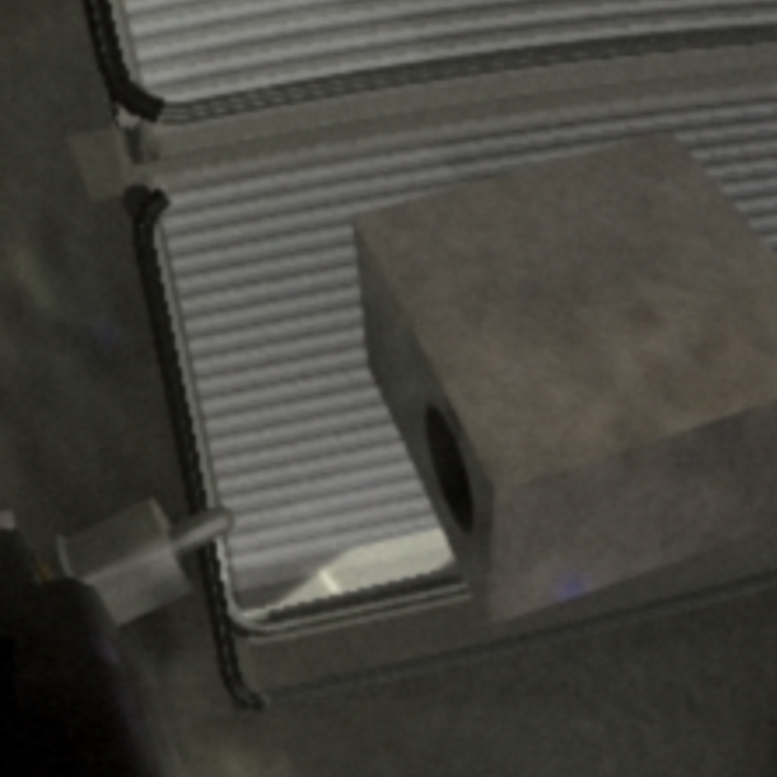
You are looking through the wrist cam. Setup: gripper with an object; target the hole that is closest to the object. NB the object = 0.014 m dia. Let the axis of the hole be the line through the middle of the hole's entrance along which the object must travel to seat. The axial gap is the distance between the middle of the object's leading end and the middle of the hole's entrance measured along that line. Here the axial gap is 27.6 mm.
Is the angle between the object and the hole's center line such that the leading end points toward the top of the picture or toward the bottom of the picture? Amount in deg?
Up, 9.2 deg

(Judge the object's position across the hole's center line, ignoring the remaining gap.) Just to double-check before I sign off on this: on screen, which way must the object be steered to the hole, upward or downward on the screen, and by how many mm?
Downward, 2.5 mm

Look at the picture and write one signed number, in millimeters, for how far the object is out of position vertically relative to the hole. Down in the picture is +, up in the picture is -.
-2.5 mm

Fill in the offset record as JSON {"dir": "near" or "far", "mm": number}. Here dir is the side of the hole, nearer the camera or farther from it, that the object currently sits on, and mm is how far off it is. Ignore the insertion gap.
{"dir": "near", "mm": 3.0}

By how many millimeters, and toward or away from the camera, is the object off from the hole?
3.0 mm toward the camera.

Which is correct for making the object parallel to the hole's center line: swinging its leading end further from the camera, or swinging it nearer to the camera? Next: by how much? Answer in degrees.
Further, 4.4 deg

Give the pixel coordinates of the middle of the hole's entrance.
(448, 468)

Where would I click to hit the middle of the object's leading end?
(234, 513)

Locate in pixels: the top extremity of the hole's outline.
(429, 404)

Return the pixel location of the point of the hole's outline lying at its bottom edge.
(467, 533)

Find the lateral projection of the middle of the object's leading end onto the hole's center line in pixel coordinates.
(239, 533)

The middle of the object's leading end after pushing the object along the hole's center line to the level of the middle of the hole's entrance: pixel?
(448, 447)

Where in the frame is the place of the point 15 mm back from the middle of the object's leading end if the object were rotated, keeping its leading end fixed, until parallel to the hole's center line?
(115, 549)
